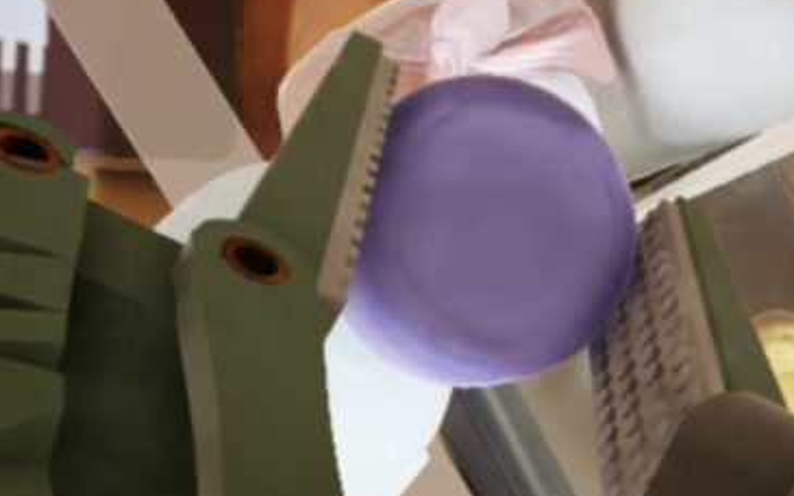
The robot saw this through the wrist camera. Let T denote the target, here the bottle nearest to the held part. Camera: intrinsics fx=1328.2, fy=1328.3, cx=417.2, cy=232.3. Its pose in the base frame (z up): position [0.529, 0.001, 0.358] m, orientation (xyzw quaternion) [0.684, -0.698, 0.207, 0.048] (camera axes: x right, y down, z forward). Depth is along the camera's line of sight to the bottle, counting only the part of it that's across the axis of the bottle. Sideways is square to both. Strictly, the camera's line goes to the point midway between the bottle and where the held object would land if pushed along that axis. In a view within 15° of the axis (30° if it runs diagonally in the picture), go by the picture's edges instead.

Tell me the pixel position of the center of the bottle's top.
(374, 288)

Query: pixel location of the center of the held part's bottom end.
(463, 240)

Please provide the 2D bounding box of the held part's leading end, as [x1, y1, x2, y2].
[319, 97, 600, 387]

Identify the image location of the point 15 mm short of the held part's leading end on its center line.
(496, 221)

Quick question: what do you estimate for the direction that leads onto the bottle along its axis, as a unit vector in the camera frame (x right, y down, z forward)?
[-0.35, 0.22, 0.91]

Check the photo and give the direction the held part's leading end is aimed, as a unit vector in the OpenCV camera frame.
[-0.25, 0.17, 0.95]

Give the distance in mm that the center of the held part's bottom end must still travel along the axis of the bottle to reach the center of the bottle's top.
28.8 mm

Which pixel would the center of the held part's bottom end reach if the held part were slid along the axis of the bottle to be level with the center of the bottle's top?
(396, 278)

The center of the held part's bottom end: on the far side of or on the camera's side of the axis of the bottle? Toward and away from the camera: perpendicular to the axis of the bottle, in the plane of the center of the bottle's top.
Far side

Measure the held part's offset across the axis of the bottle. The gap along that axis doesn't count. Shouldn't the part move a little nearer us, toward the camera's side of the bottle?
Yes

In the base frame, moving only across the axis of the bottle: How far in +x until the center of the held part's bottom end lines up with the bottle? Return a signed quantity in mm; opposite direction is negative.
-1.7

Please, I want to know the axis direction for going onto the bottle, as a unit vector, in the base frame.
[0.00, 0.00, -1.00]

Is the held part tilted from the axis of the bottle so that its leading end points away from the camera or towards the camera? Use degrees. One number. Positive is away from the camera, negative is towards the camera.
7

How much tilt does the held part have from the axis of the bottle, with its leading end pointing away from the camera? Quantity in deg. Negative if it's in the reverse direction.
7

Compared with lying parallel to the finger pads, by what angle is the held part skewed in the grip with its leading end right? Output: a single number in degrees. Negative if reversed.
0

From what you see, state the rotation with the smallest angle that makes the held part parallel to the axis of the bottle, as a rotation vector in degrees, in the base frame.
[6, 3, 0]

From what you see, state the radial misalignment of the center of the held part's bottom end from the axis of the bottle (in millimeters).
4.3 mm
